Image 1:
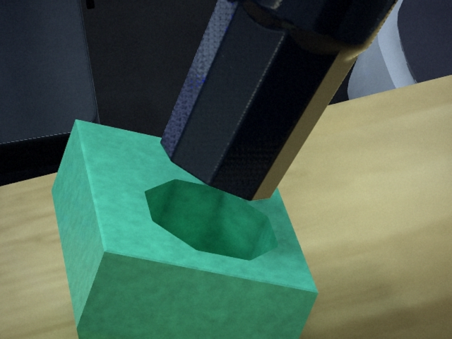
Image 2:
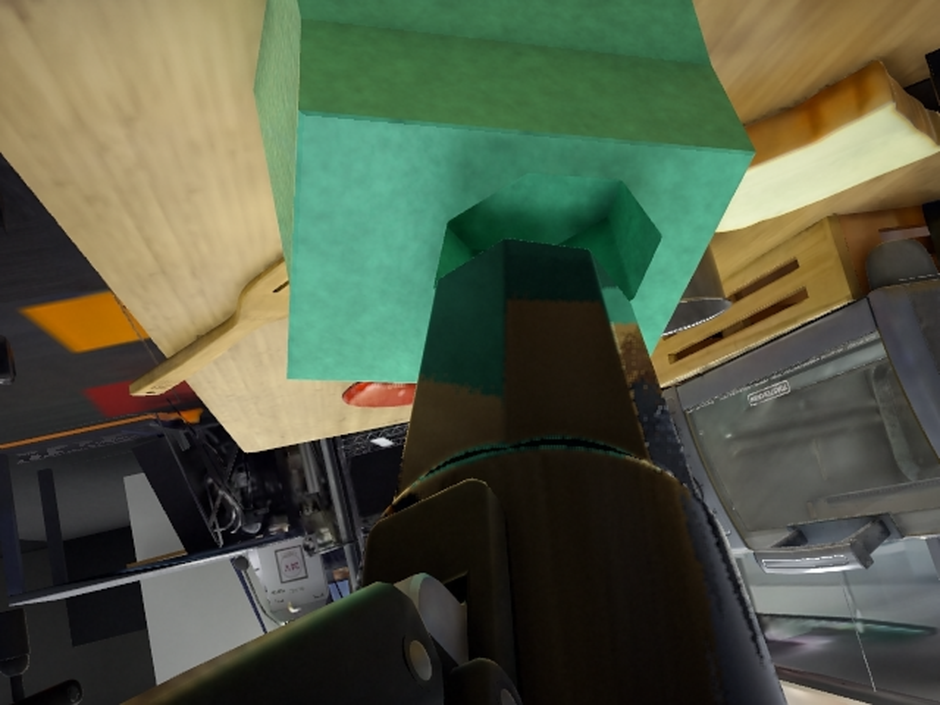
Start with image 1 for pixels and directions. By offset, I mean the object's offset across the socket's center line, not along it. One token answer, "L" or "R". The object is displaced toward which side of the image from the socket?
L
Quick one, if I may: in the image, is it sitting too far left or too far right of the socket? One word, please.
left
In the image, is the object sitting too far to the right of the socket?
No
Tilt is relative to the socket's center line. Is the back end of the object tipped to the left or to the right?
right
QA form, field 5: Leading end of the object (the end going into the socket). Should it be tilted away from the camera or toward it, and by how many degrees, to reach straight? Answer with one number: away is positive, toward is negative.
11.4°
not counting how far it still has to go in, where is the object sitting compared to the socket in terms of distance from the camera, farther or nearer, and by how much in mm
farther, 5.7 mm
